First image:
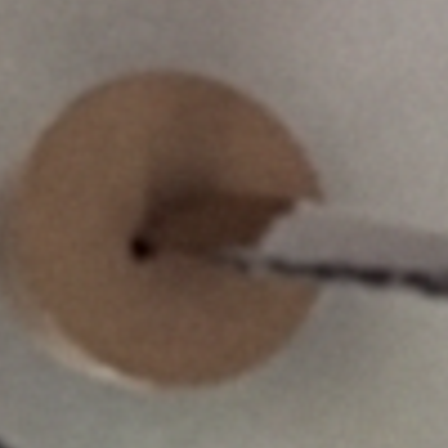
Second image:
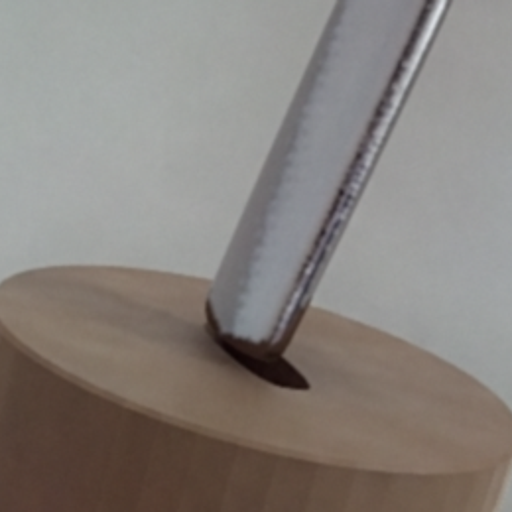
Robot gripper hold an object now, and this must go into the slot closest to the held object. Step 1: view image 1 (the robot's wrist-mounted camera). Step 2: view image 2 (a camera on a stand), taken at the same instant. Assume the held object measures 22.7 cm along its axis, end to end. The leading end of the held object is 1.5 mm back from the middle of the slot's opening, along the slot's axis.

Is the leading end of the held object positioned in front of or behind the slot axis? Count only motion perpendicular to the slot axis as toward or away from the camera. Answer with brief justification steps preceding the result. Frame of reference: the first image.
The first image: leading end at (171, 215), slot at (178, 228)
The second image: leading end at (236, 341), slot at (254, 354)
Let g be the gap along the axis, d the offset away from the first image's camera, and s the offset downward in the first image
s ≈ -2.9 mm
In the first image it looks -0.7 mm out along the axis: 0.28 g + 0.96 d + 0.02 s = -0.7
In the second image it looks 1.0 mm out along the axis: 0.96 g + 0.26 d + 0.07 s = 1.0
Solving: g = 1.6 mm, d = -1.1 mm
=> In front
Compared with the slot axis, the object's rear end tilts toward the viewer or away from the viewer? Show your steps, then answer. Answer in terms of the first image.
Leading end at (171, 215)
50 mm back along its center line: (277, 236)
If it were straight, that would be at (252, 189)
The difference has a component of 10.8 px away from the viewer
At about 5.76 px/mm, that's 10.8 / 5.76 = 1.9 mm
Its rear end leans asin(1.9 / 50) = 2° that way, so its leading end points toward the viewer
=> Away
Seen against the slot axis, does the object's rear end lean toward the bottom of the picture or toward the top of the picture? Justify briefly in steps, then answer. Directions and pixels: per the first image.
Leading end at (171, 215)
50 mm back along its center line: (277, 236)
If it were straight, that would be at (252, 189)
The difference has a component of 51.8 px toward the bottom of the picture
At about 6.12 px/mm, that's 51.8 / 6.12 = 8.5 mm
Its rear end leans asin(8.5 / 50) = 10° that way, so its leading end points toward the top of the picture
=> Down
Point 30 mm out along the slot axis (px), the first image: (223, 215)
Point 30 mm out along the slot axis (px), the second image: (324, 107)
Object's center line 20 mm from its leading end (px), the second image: (308, 183)
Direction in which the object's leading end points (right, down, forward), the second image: [-0.38, 0.88, 0.29]
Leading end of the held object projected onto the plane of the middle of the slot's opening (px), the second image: (233, 353)
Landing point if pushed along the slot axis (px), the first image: (169, 215)
